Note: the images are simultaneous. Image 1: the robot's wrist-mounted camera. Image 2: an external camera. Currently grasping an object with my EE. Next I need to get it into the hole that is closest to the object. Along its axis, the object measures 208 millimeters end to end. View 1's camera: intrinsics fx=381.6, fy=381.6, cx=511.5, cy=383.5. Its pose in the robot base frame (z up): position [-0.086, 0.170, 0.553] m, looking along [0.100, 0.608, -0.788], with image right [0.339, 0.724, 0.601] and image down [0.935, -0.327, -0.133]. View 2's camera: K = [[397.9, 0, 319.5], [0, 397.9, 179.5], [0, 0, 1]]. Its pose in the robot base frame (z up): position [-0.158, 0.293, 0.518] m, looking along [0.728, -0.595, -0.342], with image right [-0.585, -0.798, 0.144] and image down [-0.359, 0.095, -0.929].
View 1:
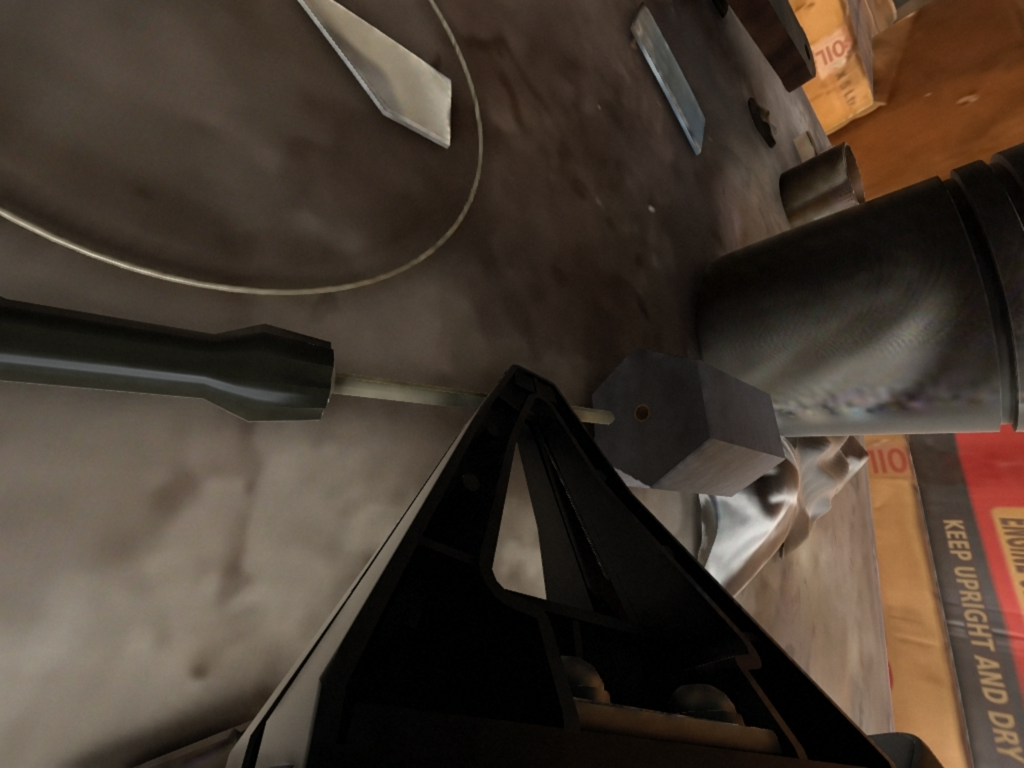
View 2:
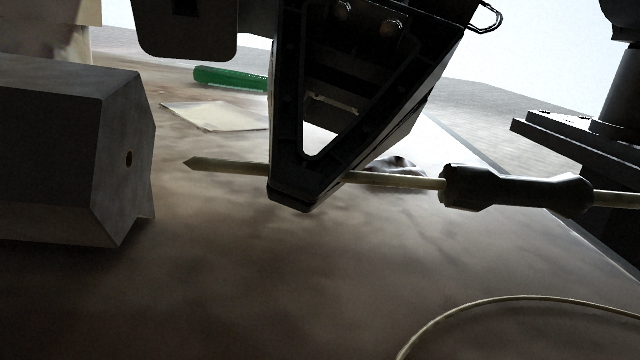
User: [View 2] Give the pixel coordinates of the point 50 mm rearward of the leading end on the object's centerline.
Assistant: (356, 177)
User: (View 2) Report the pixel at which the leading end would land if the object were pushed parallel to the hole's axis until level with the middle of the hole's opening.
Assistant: (134, 157)
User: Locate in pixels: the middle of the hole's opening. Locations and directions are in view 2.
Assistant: (129, 159)
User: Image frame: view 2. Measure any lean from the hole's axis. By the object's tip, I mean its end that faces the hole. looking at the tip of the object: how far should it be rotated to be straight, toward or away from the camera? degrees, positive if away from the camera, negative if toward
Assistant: +4.5°
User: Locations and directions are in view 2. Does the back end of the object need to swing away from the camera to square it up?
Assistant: No
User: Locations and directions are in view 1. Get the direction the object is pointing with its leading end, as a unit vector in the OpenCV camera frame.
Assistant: [0.80, 0.14, 0.58]
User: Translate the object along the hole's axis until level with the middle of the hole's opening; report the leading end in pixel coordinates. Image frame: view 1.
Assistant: (640, 425)
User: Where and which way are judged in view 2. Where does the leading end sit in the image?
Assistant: (182, 162)
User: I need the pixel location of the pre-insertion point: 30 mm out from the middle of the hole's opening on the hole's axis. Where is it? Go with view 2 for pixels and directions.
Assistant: (244, 172)
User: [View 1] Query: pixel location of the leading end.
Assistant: (614, 418)
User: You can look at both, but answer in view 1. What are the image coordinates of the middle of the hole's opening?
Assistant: (642, 412)
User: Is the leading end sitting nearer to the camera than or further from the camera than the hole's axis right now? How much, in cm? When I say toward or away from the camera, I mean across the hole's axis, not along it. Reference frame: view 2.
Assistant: further, 0.4 cm
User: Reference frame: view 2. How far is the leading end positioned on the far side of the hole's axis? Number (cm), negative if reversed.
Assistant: +0.4
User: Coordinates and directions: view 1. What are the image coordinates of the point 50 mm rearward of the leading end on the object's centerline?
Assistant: (470, 399)
